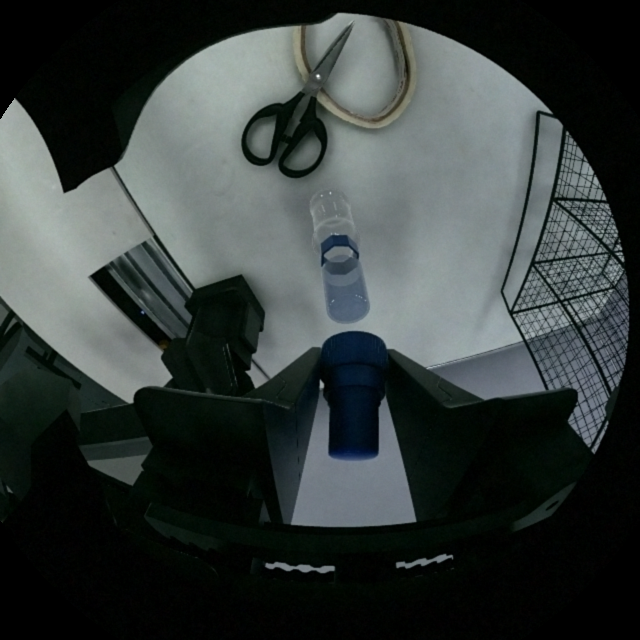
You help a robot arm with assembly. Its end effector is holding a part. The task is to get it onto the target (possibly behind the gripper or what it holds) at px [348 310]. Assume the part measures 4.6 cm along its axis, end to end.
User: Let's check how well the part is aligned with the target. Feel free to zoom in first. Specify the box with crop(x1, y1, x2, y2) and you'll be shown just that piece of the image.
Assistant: crop(210, 260, 500, 550)
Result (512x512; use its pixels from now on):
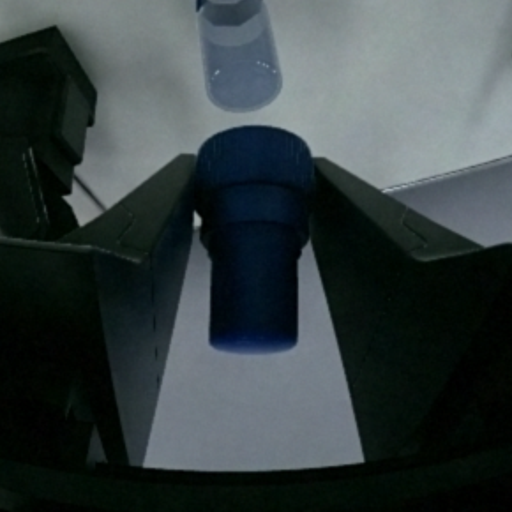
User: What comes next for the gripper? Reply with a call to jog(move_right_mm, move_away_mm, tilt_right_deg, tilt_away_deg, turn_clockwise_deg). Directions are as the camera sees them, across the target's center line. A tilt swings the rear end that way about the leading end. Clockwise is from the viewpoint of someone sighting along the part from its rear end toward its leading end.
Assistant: jog(0.4, -4.4, 6, 1, 0)
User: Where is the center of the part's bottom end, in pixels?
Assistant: (254, 159)
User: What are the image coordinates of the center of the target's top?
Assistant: (244, 88)
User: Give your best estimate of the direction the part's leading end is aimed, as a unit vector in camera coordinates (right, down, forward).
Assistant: [0.07, -0.76, 0.65]
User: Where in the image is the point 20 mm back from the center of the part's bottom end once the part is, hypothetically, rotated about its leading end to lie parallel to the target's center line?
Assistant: (264, 234)
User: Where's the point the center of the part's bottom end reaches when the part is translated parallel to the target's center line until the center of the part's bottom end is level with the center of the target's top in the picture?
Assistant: (245, 99)
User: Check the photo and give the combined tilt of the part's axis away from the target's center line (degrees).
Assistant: 6
